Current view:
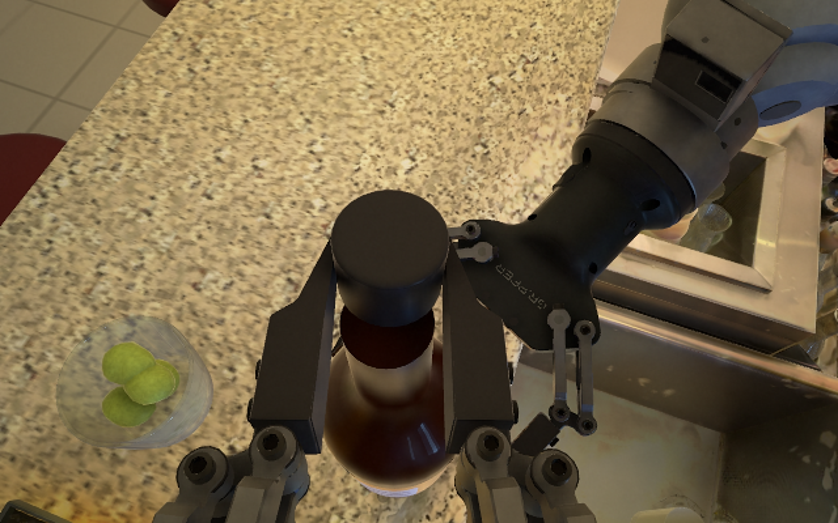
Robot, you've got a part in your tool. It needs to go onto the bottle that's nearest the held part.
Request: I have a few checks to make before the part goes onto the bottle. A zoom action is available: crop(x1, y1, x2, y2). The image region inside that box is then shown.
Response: crop(280, 160, 550, 430)
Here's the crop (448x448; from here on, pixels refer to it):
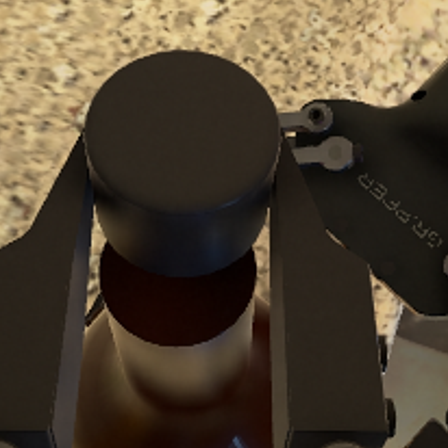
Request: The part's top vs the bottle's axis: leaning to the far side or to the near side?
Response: Far side
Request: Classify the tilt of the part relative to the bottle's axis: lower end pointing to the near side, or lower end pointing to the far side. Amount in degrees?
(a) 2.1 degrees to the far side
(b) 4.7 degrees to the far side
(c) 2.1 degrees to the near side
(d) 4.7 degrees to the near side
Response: d
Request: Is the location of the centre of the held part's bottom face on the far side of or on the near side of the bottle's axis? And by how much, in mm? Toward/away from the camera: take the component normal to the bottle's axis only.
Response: 12.0 mm to the far side
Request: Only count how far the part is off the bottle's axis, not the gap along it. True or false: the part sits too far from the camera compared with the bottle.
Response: True
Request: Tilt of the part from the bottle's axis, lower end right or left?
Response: Left
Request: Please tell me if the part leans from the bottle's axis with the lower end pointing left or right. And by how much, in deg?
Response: 2.2 degrees left
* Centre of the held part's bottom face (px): (182, 197)
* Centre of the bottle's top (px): (177, 267)
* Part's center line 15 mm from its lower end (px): (182, 154)
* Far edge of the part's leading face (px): (176, 125)
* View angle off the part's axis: 28.5 degrees
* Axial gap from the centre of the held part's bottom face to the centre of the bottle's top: 3.0 mm
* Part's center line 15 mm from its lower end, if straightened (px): (179, 161)
